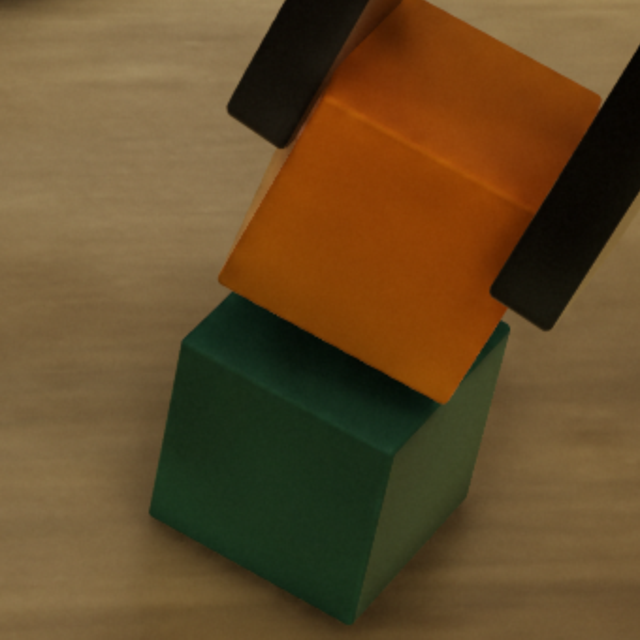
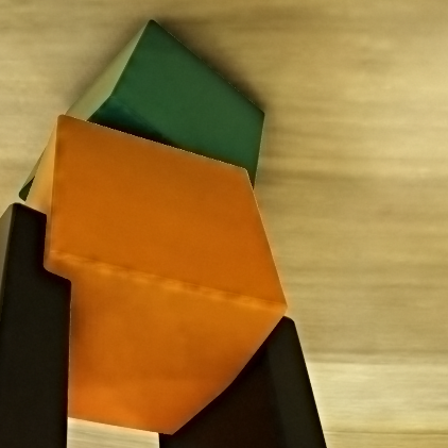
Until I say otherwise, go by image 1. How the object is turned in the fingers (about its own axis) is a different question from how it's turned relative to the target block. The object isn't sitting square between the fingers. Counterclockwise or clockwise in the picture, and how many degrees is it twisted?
Counterclockwise, 11°
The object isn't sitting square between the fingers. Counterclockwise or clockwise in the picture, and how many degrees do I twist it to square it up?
Clockwise, 11°
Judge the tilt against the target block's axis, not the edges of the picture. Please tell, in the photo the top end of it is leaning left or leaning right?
right
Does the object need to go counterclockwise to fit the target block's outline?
No
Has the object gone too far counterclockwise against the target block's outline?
Yes
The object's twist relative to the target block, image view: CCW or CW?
CCW
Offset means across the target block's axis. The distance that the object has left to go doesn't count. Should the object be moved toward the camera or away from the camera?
toward the camera
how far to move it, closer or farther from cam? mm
closer, 2.2 mm
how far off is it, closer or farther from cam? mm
farther, 2.2 mm
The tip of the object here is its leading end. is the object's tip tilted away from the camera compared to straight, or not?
no
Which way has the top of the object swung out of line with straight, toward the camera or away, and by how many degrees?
Away from the camera, 6°
